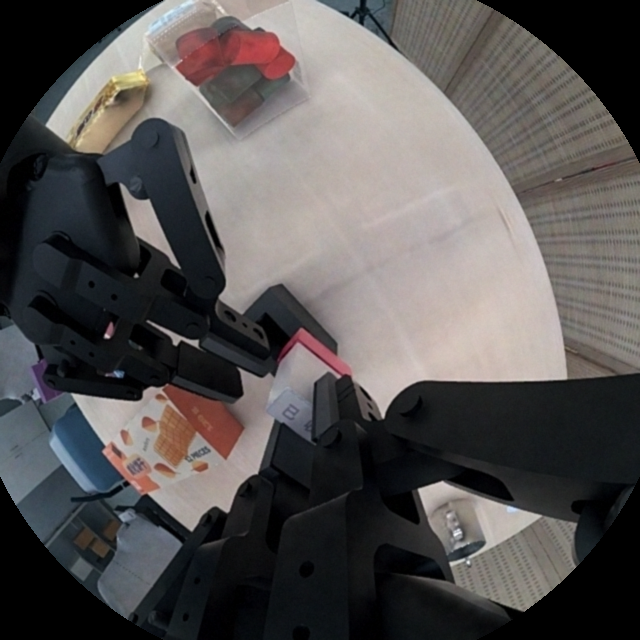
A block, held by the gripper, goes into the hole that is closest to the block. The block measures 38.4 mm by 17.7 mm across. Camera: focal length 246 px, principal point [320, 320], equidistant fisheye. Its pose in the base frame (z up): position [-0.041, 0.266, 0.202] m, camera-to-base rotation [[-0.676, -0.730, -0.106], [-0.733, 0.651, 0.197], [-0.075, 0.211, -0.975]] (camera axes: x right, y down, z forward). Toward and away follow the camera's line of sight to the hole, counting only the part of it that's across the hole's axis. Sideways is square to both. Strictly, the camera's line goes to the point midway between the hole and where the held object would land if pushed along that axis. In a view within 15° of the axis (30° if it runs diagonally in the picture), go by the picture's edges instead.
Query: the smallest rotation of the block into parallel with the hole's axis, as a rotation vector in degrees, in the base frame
[-3, 3, 0]
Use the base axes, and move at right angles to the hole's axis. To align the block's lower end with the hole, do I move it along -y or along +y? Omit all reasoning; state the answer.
+y
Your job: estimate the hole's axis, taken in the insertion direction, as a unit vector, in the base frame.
[0.00, 0.00, -1.00]
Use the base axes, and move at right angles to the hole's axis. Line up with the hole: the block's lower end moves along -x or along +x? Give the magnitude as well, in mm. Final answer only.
+x, 21.8 mm
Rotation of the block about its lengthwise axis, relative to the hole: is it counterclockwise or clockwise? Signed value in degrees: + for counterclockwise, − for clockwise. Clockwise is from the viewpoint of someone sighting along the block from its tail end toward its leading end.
7
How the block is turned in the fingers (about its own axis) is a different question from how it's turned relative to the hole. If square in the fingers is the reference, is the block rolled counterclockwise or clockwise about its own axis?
Counterclockwise
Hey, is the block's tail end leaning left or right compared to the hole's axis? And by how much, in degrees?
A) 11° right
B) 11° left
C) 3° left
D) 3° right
D
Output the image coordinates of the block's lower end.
[317, 358]
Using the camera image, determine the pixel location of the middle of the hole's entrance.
[275, 342]
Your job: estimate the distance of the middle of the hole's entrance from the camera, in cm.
17.5 cm
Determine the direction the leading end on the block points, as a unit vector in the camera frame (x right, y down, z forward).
[0.01, -0.21, 0.98]
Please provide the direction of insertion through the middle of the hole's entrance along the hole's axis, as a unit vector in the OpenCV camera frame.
[0.08, -0.21, 0.97]
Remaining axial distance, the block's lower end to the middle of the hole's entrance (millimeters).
27.5 mm
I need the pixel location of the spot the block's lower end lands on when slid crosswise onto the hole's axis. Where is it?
[264, 356]
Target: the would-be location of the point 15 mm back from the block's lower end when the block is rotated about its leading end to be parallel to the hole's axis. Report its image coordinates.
[314, 369]
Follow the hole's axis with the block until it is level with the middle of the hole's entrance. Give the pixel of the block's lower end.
[320, 344]
